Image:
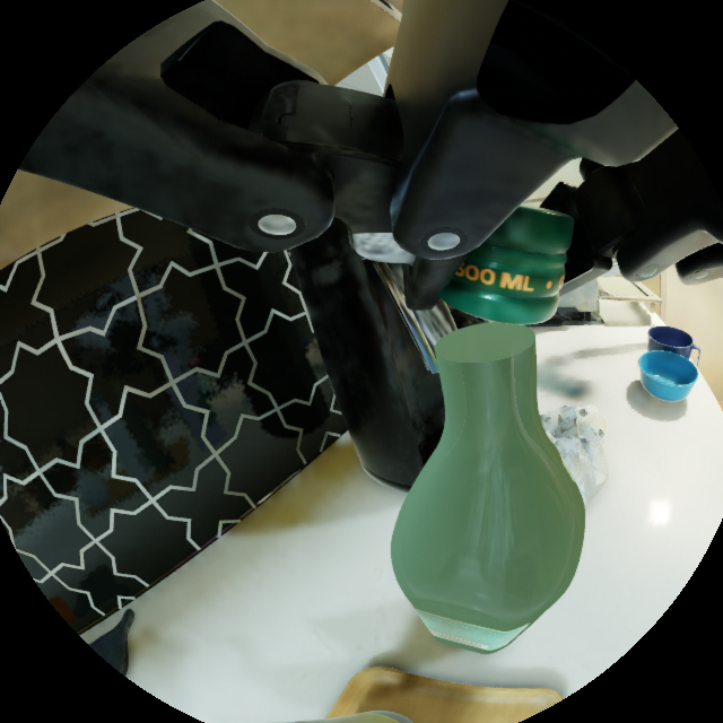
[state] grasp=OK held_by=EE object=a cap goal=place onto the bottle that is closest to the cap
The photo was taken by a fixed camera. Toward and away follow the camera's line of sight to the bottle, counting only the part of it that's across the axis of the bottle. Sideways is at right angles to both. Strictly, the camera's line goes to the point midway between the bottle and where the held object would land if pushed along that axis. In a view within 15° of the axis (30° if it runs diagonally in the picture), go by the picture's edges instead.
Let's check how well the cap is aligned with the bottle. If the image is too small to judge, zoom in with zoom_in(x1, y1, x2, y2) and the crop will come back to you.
zoom_in(370, 210, 570, 410)
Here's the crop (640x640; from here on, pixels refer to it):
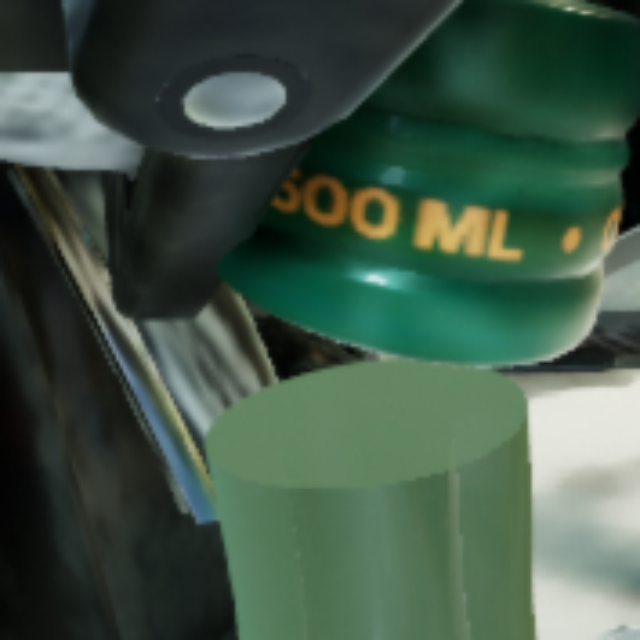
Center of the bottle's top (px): [364, 413]
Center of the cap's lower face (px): [398, 276]
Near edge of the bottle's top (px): [367, 488]
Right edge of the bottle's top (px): [527, 394]
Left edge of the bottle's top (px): [204, 433]
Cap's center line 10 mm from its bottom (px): [416, 151]
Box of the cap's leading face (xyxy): [201, 210, 589, 377]
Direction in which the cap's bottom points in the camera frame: [0.06, 0.81, 0.59]
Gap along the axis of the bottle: 8.9 mm
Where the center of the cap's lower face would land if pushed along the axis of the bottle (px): [413, 385]
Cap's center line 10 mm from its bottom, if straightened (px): [373, 148]

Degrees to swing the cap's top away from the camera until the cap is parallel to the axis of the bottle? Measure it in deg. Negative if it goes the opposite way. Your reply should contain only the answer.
9

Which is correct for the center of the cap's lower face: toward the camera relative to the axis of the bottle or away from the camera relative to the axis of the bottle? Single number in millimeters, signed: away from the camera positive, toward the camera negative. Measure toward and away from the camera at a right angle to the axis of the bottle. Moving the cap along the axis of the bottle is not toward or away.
4.9

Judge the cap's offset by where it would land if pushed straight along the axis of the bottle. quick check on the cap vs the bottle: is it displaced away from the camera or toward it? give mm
away from the camera, 4.9 mm

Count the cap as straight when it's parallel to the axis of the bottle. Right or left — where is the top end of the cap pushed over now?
It is pushed over to the right.
